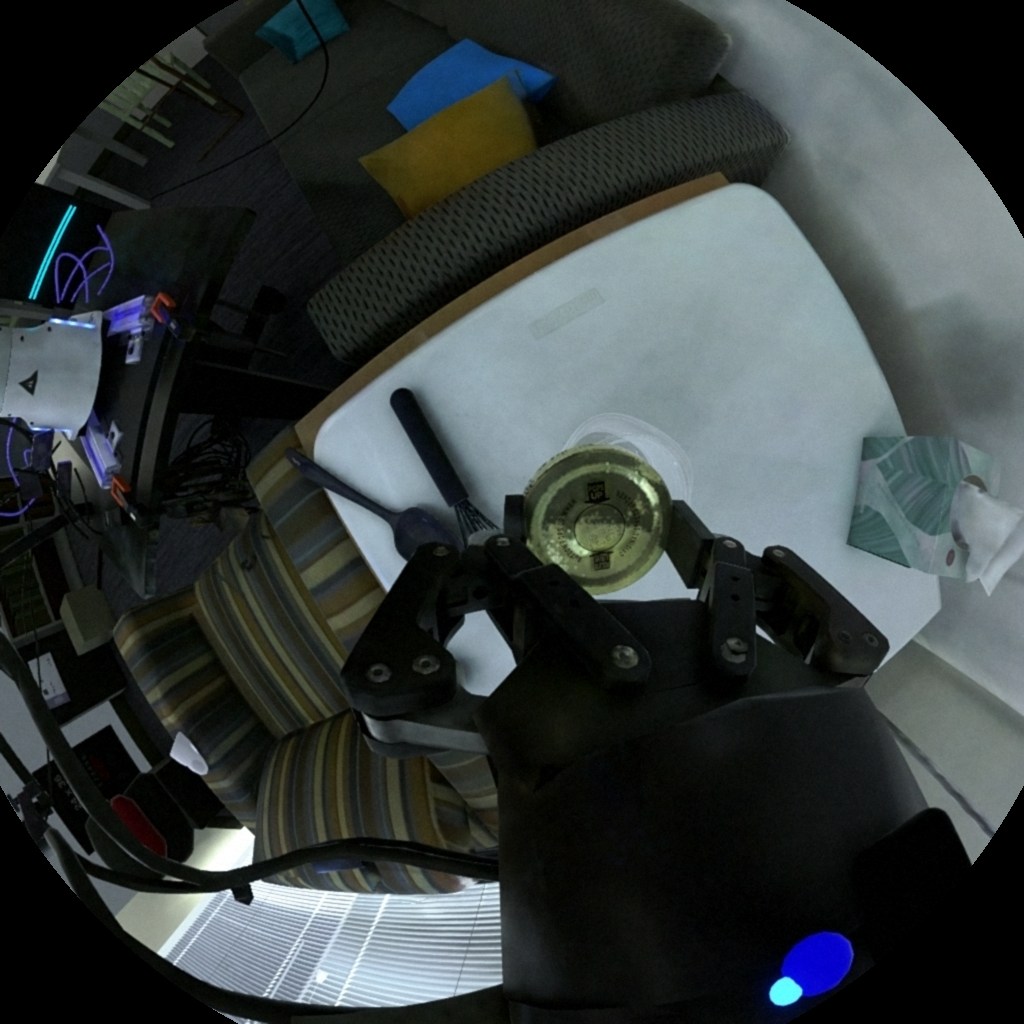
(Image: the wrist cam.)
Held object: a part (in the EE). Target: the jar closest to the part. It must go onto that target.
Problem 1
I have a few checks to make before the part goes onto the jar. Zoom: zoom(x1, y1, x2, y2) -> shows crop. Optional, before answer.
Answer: zoom(440, 310, 790, 660)
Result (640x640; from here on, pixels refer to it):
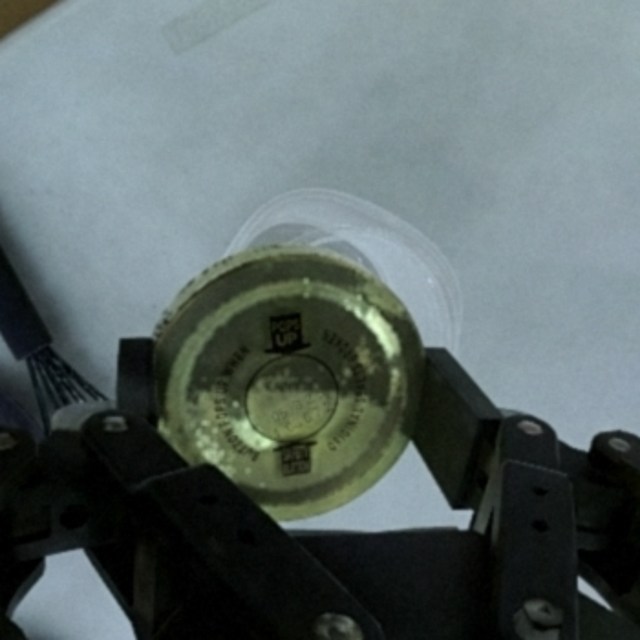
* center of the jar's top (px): [353, 342]
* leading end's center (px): [281, 381]
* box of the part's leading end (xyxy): [141, 243, 412, 500]
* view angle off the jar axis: 12°
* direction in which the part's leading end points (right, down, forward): [-0.01, -0.37, 0.93]
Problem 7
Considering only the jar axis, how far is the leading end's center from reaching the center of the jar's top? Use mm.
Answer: Can't tell exactly from nearly end-on: probably 14 to 34 mm. A look from the side would help.
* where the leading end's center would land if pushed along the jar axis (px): [276, 369]
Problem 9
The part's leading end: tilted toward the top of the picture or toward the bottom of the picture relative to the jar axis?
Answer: up
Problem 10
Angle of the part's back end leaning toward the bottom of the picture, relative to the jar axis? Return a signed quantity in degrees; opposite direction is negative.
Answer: 13
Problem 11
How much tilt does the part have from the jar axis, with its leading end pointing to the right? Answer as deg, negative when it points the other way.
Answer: -8
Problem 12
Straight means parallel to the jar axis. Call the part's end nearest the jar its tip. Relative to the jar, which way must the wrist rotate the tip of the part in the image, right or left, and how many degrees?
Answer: Right, 8 degrees
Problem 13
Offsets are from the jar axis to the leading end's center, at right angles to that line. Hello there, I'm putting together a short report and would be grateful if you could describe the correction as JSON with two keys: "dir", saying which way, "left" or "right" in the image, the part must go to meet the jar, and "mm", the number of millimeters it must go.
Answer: {"dir": "right", "mm": 20.1}
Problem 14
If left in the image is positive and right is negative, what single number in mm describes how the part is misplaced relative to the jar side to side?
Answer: +20.1 mm
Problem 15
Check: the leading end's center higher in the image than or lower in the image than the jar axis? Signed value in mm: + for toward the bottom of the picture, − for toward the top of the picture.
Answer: 7.3
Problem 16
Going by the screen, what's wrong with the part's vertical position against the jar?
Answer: It's low
